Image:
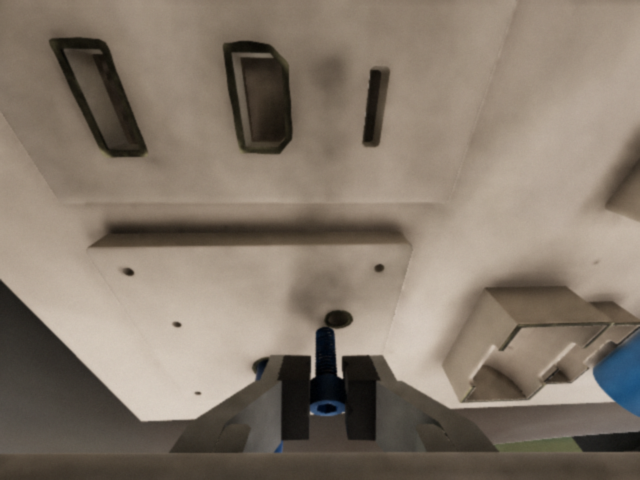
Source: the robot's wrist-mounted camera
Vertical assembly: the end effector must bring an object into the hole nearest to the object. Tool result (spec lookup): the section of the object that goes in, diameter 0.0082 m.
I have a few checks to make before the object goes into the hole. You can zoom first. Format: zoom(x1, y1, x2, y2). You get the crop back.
zoom(270, 300, 420, 450)
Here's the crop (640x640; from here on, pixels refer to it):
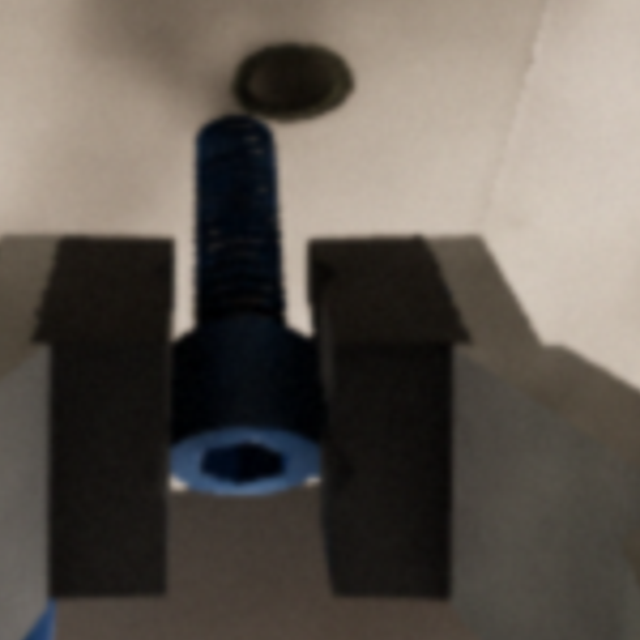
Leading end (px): [235, 139]
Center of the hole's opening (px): [292, 84]
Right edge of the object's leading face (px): [276, 137]
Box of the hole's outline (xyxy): [248, 55, 334, 112]
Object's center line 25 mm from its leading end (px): [244, 420]
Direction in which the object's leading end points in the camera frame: [-0.01, -0.56, 0.83]
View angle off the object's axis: 56°
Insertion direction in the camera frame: [-0.04, -0.54, 0.84]
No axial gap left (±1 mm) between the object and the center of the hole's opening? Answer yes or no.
No
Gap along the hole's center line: 3 mm
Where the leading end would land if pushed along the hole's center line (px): [233, 112]
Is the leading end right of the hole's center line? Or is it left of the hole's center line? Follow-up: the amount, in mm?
Left, 6 mm
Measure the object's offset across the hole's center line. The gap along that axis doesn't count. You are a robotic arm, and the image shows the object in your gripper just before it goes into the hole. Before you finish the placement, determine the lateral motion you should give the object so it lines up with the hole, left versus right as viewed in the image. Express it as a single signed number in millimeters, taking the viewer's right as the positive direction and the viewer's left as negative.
+6 mm
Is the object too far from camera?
Yes
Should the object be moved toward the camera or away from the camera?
toward the camera
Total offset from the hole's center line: 7 mm
